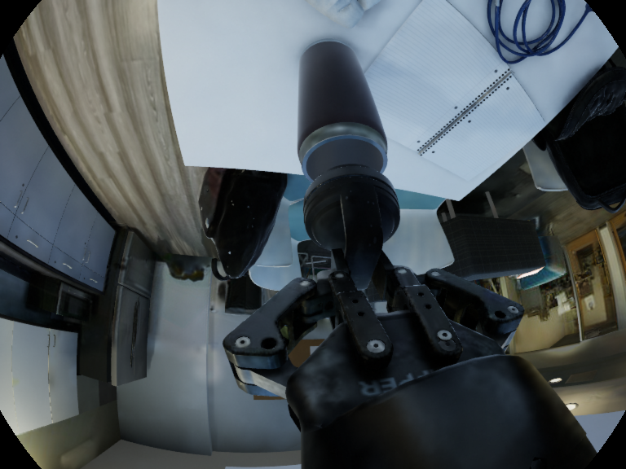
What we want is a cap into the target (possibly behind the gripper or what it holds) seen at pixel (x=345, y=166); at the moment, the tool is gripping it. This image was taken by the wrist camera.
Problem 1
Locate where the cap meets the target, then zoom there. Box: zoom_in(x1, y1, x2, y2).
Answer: zoom_in(240, 120, 440, 320)
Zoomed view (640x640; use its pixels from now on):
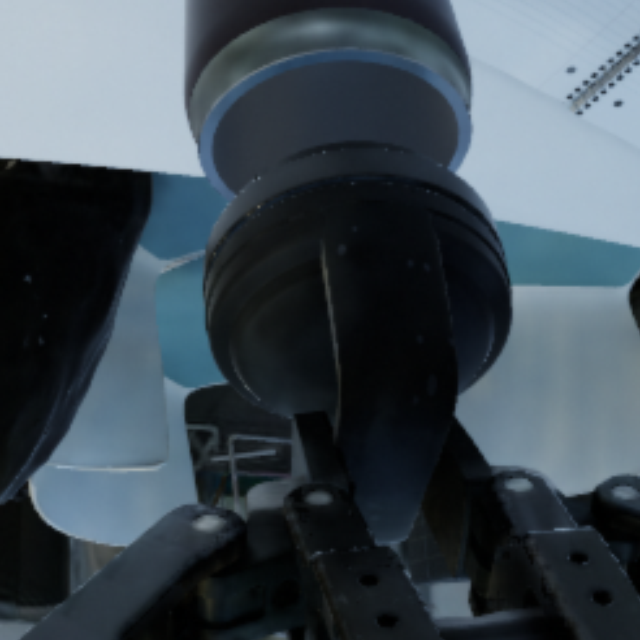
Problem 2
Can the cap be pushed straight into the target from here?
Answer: Not yet. Tilt the cap's back end 14° away from the viewer, pivoting on its leading end. Shift the cap 5.5 mm toward the viewer. Then slide it straight in.
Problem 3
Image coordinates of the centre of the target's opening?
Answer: [336, 149]
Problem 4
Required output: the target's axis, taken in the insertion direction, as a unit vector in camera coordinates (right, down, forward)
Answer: [-0.03, -0.91, 0.41]
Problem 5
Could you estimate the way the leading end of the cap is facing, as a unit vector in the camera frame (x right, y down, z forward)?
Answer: [0.01, -0.78, 0.62]
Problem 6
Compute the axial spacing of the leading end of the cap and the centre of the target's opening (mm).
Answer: 29.6 mm
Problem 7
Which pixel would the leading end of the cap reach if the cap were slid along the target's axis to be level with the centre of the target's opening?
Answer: [339, 161]
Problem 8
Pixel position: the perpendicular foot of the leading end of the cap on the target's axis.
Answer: [347, 236]
